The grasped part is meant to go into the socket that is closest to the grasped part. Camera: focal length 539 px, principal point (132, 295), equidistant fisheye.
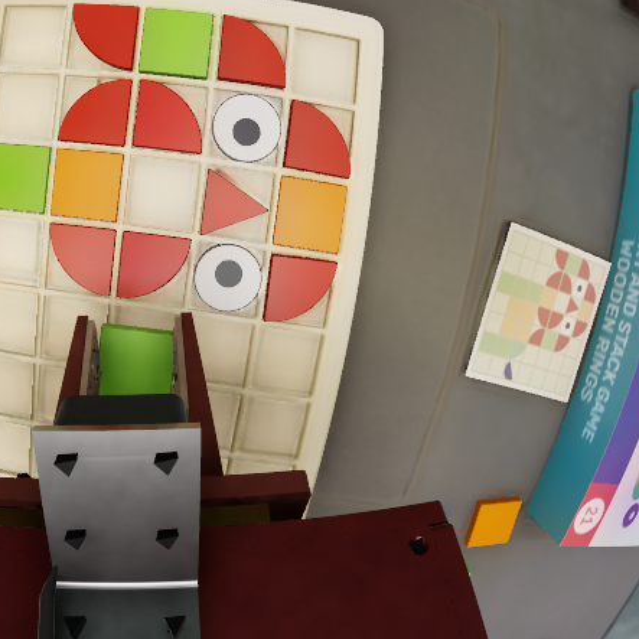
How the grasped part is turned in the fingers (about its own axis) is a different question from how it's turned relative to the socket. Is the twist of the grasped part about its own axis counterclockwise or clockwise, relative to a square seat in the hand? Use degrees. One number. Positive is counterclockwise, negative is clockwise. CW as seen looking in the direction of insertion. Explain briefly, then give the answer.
Across its leading end, its midline runs from (98, 358) to (173, 367)
Square in the fingers, that would run from (98, 364) to (173, 362)
So it's rolled about 9° clockwise
Answer: -9
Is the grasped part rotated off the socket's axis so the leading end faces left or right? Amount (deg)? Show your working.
Leading end at (136, 363)
10 mm back along its center line: (135, 372)
If it were straight, that would be at (132, 372)
The difference has a component of 2.4 px right
At about 3.04 px/mm, that's 2.4 / 3.04 = 0.8 mm
Its tail end leans asin(0.8 / 10) = 5° that way, so its leading end points left
Answer: left, 5°
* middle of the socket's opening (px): (143, 343)
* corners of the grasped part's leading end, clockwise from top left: (102, 322), (178, 331), (168, 402), (95, 393)
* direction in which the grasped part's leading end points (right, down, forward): [0.04, -0.19, 0.98]
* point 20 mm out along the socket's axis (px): (137, 358)
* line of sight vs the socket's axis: 17°
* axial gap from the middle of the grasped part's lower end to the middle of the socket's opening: 25.1 mm
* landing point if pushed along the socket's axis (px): (143, 343)
